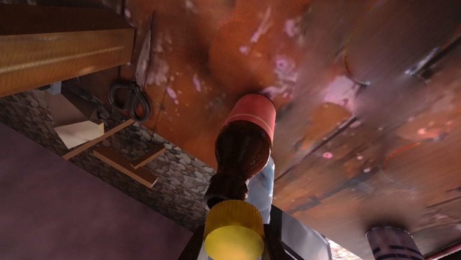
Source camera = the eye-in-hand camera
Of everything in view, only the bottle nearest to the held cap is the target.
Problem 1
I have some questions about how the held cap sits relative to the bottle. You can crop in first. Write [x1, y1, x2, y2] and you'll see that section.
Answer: [170, 140, 290, 260]
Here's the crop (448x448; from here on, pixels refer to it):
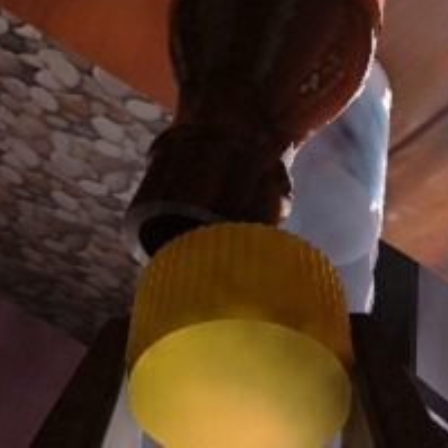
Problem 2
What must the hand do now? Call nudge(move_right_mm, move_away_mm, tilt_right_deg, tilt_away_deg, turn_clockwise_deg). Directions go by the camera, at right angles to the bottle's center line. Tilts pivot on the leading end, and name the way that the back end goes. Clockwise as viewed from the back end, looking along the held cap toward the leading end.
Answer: nudge(-9.1, 1.6, -12, 14, 0)
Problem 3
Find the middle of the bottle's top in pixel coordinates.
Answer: (193, 252)
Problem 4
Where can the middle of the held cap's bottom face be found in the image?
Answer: (240, 301)
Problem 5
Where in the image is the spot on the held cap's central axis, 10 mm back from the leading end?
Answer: (239, 367)
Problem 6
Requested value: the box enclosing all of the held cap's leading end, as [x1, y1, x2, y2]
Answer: [136, 221, 344, 371]
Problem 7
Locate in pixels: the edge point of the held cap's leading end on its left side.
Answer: (138, 281)
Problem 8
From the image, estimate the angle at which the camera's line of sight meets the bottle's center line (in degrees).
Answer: 62°
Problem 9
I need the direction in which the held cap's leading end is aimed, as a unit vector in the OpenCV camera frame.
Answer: [0.03, -0.38, 0.93]
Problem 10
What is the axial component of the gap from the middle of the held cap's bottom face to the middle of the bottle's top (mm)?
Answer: 5.3 mm
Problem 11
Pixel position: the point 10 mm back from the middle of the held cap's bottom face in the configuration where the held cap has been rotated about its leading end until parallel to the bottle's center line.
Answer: (221, 373)
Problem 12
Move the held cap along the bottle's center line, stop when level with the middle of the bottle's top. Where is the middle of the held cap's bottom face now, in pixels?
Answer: (249, 267)
